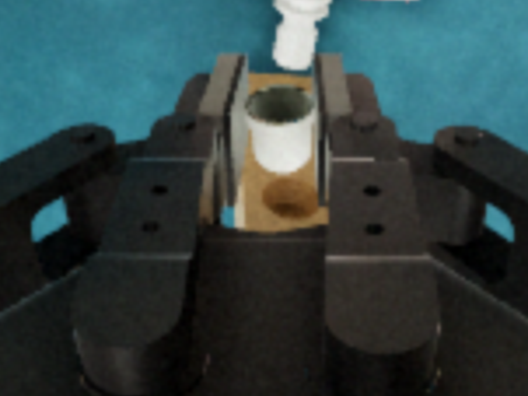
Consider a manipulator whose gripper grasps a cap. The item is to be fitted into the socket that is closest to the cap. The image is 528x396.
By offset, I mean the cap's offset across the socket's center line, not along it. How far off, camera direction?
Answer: 5 mm too close to the camera.
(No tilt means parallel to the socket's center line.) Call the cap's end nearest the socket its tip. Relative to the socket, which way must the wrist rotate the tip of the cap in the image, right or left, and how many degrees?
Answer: Left, 9 degrees
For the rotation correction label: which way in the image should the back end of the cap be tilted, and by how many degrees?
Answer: Right, 9°
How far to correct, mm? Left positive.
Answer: -4 mm
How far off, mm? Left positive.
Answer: 4 mm
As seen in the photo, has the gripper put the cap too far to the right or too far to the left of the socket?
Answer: It has put it too far to the left.
